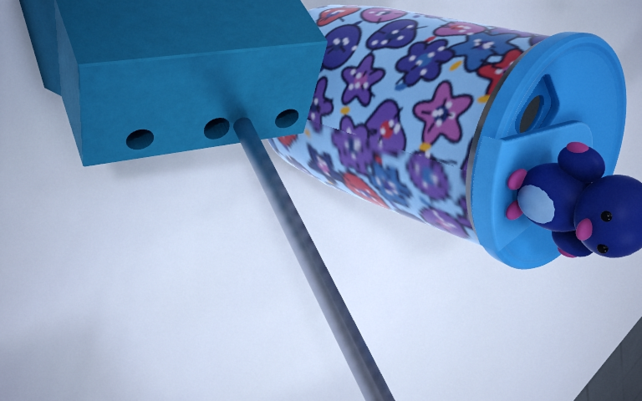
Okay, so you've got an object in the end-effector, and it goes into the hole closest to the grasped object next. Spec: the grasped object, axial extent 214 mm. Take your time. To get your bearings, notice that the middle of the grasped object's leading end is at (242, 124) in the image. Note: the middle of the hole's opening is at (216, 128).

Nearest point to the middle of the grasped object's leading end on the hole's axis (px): (219, 135)
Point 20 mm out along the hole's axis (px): (238, 173)
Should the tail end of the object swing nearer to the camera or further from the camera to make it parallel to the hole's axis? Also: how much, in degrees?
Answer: Further, 9°
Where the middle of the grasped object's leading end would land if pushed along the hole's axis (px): (238, 118)
